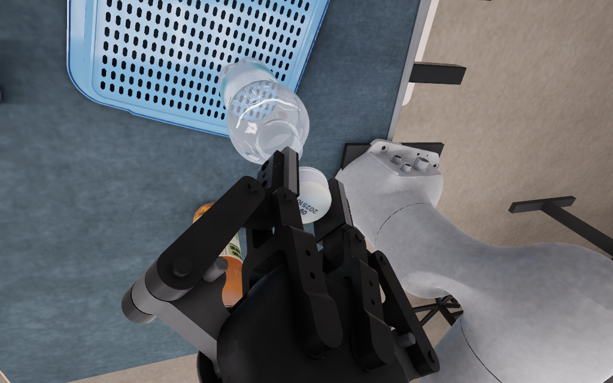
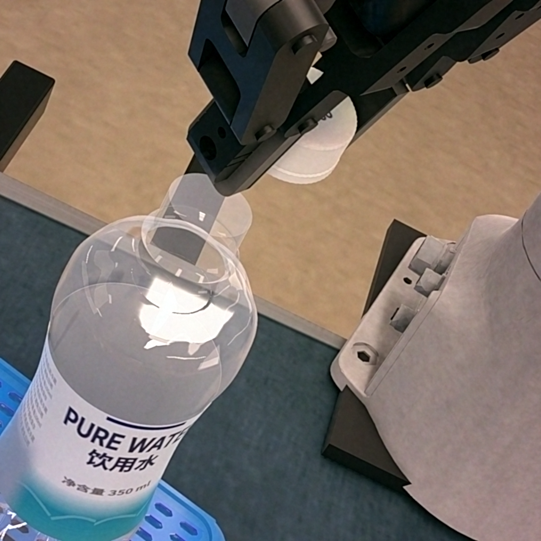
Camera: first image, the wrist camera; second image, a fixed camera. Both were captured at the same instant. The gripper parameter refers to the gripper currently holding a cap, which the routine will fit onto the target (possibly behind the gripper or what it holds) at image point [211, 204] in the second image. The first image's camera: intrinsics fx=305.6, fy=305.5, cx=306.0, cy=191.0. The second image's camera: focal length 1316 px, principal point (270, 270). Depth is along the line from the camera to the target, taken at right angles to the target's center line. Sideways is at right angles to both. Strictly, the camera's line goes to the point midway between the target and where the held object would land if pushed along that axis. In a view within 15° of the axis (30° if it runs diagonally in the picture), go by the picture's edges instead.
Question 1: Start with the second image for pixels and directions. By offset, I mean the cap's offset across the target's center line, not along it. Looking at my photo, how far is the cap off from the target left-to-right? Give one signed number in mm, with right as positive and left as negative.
+9.8 mm

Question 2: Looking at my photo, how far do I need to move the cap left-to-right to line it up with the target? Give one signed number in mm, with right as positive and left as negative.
-9.8 mm

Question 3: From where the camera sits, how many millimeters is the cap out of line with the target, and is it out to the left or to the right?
9.8 mm, to the right

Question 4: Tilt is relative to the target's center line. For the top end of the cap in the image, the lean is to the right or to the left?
right

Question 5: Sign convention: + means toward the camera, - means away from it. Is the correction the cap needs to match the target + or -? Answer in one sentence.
The correction is +.

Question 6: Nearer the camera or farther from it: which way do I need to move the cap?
Nearer the camera.

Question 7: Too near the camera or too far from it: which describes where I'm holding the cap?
Too far from it.

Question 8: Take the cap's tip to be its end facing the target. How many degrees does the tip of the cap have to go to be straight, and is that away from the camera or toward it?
9°, toward the camera

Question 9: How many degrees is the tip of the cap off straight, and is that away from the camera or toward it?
9°, away from the camera

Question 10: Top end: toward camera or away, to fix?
away
